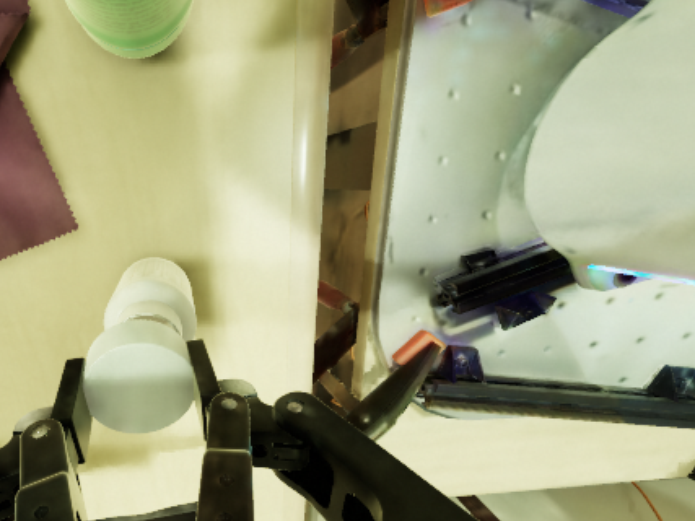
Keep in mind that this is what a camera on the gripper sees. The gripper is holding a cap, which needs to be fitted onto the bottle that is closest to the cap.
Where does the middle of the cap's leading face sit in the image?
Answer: [139, 365]
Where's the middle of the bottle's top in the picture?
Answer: [147, 346]
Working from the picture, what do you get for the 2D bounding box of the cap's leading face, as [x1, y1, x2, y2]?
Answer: [86, 319, 190, 405]
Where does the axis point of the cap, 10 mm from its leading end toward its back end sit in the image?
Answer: [140, 379]
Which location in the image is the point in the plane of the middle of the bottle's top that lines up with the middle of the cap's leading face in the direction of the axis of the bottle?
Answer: [142, 346]
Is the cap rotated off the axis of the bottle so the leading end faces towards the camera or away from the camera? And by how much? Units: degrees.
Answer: towards, 5°
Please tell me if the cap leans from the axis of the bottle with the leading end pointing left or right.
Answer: left
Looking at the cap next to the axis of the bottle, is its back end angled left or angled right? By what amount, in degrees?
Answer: right, 7°
